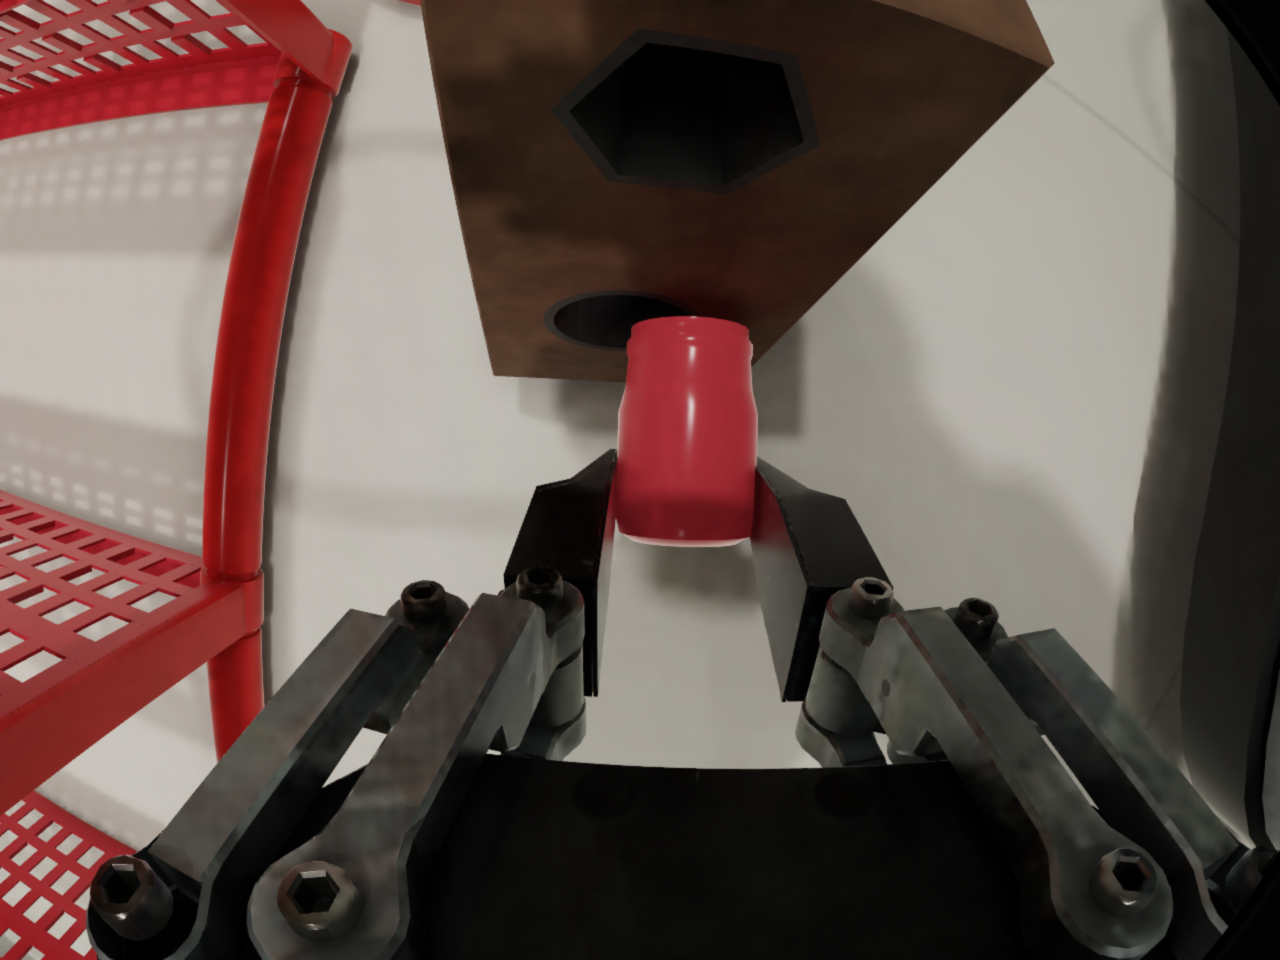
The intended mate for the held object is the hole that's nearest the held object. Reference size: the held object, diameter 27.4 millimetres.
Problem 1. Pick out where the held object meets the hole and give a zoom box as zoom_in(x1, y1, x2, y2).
zoom_in(490, 240, 920, 670)
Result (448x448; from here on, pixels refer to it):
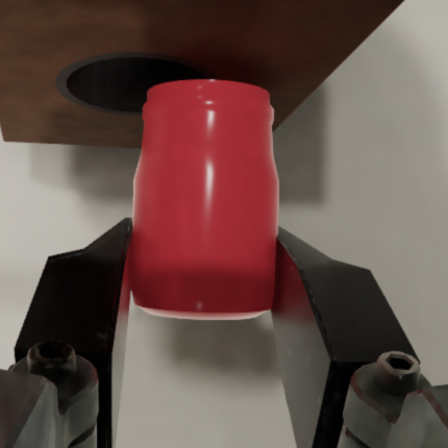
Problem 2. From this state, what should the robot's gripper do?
Swing the held object's back end 9.3 degrees to the near side, pivoting on its leading end. Move the held object 13.8 mm left and 5.0 mm to the far side. Then slide it straight in.
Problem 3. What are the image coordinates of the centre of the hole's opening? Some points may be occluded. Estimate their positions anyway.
[138, 87]
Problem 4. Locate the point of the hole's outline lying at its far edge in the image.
[141, 112]
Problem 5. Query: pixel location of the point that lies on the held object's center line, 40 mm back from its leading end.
[202, 303]
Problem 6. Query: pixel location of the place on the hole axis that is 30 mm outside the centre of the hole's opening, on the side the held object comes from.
[134, 234]
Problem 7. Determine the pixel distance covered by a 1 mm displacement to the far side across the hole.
1.9
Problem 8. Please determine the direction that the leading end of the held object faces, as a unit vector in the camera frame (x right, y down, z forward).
[0.03, -1.00, -0.01]
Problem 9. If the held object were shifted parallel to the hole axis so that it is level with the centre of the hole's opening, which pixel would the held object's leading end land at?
[208, 78]
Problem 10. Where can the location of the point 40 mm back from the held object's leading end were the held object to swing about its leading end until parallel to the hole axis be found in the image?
[207, 303]
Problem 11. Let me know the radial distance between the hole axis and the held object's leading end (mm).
14.7 mm
